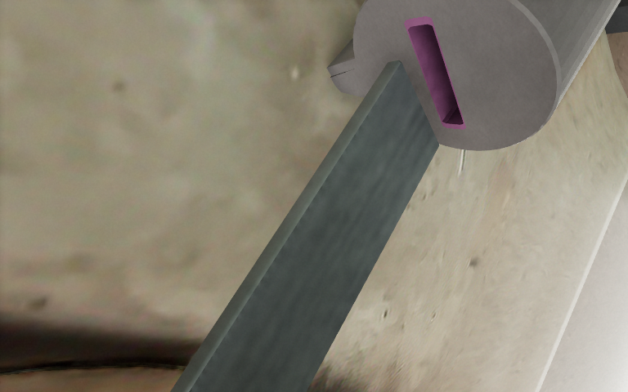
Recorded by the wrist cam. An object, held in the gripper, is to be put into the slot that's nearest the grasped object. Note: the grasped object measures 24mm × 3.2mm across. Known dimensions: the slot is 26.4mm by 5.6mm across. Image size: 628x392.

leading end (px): (416,106)
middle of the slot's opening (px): (437,80)
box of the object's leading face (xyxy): [387, 57, 441, 145]
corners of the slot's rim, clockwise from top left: (406,27), (431,23), (464,125), (442,123)
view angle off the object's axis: 52°
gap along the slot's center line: 9 mm
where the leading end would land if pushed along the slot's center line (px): (439,75)
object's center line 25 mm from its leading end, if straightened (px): (348,198)
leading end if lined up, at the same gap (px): (415,110)
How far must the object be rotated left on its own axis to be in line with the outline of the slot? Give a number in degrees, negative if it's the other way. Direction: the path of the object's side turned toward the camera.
-1
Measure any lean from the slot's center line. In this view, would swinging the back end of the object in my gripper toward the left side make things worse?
No
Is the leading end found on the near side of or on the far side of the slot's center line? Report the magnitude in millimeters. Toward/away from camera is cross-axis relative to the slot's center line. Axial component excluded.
1 mm to the near side
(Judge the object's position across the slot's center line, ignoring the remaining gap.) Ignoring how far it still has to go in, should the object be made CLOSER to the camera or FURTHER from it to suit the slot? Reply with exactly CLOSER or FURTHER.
FURTHER
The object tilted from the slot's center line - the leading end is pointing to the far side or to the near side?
far side
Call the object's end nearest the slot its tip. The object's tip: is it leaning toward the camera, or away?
away
